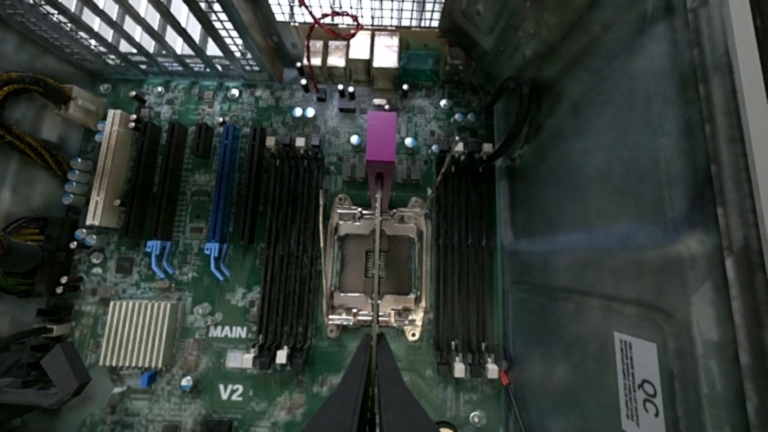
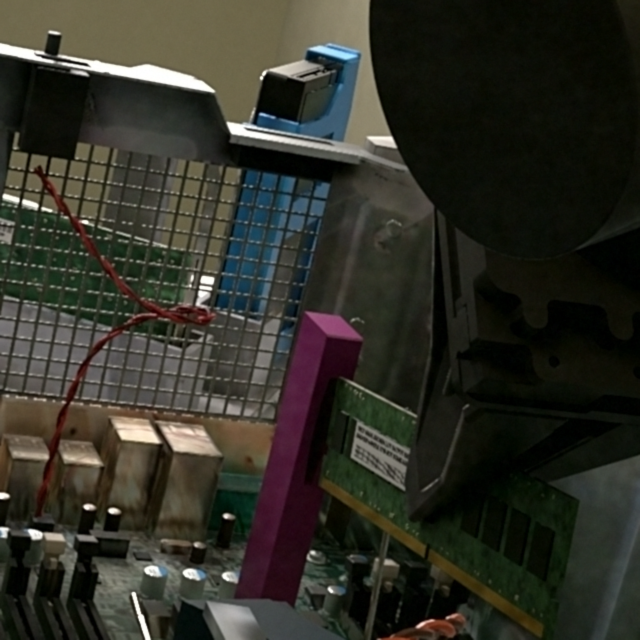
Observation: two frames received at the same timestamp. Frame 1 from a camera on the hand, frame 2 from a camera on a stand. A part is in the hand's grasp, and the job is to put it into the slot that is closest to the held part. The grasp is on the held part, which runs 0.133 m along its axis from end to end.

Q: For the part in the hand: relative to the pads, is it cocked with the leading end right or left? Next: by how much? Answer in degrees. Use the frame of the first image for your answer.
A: right, 1°
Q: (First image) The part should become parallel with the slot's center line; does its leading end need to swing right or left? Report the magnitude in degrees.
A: 0°
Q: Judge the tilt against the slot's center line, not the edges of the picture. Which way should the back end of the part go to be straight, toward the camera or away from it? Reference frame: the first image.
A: Away from the camera, by 10°.
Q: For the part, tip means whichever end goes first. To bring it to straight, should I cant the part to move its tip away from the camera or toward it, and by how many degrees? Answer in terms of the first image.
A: Tip toward the camera, 10°
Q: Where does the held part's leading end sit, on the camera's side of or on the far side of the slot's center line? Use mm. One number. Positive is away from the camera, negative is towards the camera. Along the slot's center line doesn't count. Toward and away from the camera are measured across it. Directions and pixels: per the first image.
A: -2.7
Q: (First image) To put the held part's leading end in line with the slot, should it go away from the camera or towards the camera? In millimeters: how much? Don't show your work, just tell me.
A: away, 2.7 mm
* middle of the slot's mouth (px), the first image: [379, 182]
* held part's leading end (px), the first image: [379, 193]
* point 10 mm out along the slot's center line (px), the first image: [378, 203]
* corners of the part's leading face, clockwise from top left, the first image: [377, 178], [381, 179], [380, 205], [377, 205]
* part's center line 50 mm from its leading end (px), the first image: [375, 307]
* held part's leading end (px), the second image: [330, 431]
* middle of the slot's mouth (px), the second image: [321, 431]
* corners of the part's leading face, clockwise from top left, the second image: [337, 376], [342, 377], [322, 485], [318, 485]
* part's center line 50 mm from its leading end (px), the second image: [402, 475]
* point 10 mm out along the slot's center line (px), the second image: [332, 445]
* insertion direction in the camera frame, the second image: [-0.32, -0.32, 0.89]
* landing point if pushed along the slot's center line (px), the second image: [323, 423]
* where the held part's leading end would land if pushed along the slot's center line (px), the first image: [379, 181]
